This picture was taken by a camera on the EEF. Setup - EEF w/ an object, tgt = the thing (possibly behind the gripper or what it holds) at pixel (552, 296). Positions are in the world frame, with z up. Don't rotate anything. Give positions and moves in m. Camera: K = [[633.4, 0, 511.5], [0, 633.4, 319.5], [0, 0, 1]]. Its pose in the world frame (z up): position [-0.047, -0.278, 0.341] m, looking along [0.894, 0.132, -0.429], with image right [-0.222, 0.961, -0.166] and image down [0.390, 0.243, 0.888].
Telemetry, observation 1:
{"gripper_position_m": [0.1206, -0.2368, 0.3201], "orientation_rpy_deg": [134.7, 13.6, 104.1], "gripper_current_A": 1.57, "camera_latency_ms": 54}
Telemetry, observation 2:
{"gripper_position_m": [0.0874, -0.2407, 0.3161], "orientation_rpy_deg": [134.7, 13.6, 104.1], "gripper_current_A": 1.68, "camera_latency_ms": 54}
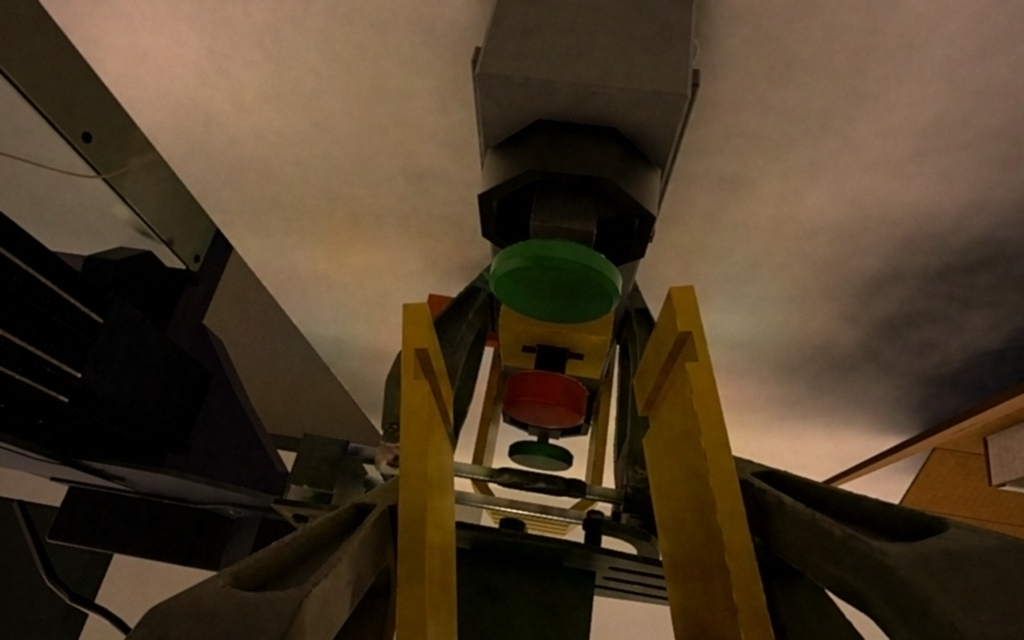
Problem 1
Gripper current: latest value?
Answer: 1.68 A
